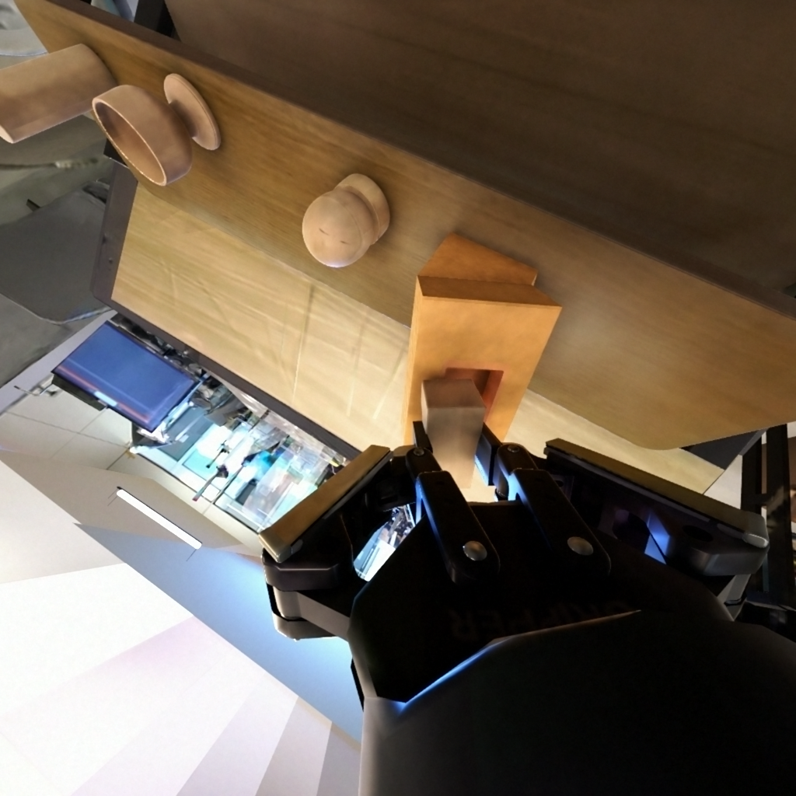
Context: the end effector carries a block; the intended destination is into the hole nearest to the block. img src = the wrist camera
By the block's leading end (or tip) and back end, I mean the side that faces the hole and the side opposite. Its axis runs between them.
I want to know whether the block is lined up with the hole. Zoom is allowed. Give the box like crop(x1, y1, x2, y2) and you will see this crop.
crop(320, 290, 540, 510)
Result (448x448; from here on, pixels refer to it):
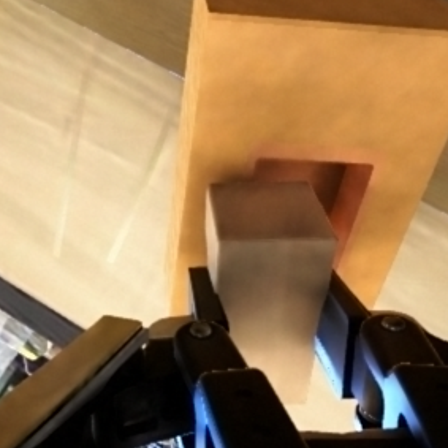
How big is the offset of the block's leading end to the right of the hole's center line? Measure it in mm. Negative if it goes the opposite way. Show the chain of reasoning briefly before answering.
Leading end at (249,266), hole at (290,249)
Gap along the axis ≈ 5.3 mm
Pushed straight in, it lands at (247,255)
Its miss has a component of 43.4 px to the left
Scale that way ≈ 3.19 px/mm
Offset = 43.4 / 3.19 = 13.6 mm
Answer: -13.6
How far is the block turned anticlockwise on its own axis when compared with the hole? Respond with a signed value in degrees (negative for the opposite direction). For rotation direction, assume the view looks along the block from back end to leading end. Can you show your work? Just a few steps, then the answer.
Across its leading end, its midline runs from (202,267) to (296,265)
Matched to the hole, that would run from (203,264) to (295,268)
So it's rolled about 5° anticlockwise
Answer: +5
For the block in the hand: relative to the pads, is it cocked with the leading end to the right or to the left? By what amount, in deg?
0 degrees
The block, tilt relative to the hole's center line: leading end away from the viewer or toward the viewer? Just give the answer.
Away
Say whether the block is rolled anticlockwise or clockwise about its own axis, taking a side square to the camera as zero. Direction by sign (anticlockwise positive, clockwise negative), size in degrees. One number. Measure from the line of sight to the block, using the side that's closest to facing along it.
-16
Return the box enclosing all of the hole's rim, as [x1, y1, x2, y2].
[222, 157, 375, 323]
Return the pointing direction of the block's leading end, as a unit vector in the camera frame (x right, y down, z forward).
[-0.03, -0.54, 0.84]
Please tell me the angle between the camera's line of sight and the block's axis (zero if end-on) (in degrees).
39 degrees
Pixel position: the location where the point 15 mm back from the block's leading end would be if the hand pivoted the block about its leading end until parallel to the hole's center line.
(256,301)
